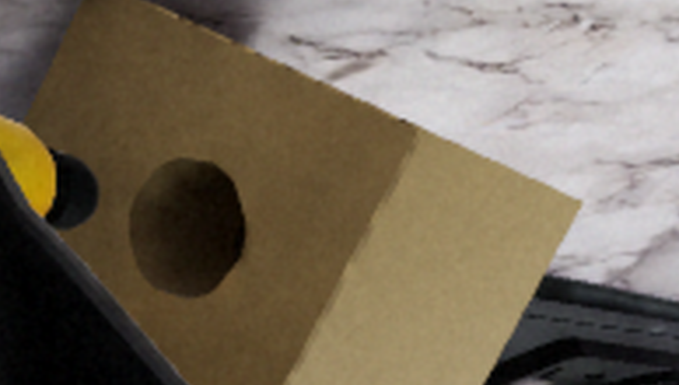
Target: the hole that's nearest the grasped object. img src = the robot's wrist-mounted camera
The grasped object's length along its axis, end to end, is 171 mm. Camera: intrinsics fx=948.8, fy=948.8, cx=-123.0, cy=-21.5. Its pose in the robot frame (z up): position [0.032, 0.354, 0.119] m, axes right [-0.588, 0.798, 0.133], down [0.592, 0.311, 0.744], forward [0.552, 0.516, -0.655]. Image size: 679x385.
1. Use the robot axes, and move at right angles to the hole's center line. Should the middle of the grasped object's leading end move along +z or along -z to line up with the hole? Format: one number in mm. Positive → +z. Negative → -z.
5.0
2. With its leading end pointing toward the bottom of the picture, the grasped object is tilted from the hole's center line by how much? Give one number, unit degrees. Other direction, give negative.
-2
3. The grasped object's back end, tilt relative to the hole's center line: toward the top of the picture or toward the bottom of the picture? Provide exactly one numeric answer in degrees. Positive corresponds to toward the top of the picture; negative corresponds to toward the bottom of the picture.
-2
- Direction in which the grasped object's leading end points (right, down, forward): [0.80, 0.27, 0.54]
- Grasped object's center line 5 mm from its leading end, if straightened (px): (59, 189)
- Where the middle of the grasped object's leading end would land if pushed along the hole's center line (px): (147, 214)
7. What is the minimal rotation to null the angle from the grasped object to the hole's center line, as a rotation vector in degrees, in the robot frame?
[3, 0, -1]
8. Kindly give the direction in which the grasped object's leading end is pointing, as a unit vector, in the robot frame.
[-0.01, 1.00, -0.05]
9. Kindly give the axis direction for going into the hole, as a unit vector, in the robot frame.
[0.00, 1.00, 0.00]
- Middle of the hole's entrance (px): (183, 226)
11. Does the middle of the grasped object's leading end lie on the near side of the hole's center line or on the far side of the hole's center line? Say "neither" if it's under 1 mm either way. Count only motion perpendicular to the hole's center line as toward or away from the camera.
Far side
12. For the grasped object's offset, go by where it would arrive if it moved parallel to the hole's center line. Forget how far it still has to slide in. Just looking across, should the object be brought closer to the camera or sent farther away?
closer
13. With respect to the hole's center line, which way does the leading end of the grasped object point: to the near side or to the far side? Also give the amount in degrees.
1° to the far side
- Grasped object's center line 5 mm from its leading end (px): (59, 191)
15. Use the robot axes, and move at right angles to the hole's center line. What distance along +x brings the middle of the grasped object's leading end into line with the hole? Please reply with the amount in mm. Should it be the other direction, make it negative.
-5.8
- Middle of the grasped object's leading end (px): (80, 195)
